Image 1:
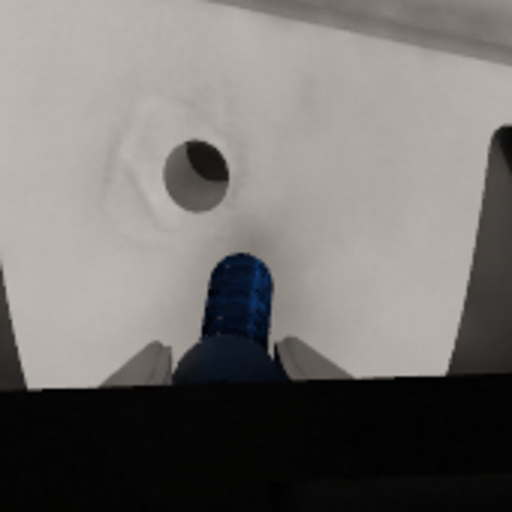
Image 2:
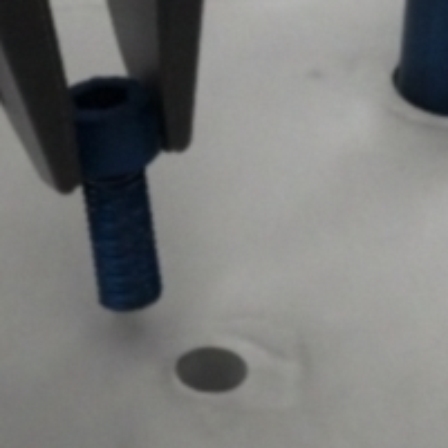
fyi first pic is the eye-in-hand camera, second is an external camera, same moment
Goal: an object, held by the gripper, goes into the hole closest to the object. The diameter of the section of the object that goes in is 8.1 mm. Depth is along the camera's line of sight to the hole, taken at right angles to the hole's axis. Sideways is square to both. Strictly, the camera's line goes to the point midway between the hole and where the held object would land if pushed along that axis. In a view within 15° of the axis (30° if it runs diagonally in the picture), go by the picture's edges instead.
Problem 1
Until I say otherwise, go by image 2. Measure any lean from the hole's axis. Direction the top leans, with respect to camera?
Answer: Away from the camera.
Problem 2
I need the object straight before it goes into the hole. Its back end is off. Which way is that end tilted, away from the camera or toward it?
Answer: Away from the camera.
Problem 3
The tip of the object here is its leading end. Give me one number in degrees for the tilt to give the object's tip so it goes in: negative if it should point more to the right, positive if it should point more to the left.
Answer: +10°
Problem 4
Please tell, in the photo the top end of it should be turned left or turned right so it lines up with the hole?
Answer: right
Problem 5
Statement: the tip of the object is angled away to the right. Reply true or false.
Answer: true
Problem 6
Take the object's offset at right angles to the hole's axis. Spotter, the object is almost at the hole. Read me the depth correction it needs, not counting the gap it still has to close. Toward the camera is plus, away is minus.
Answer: +8 mm
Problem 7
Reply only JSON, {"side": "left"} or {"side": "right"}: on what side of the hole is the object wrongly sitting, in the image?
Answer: {"side": "left"}
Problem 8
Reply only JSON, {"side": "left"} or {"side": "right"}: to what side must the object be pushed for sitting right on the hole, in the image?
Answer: {"side": "right"}
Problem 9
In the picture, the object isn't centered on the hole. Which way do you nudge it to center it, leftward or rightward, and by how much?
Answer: Rightward, 11 mm
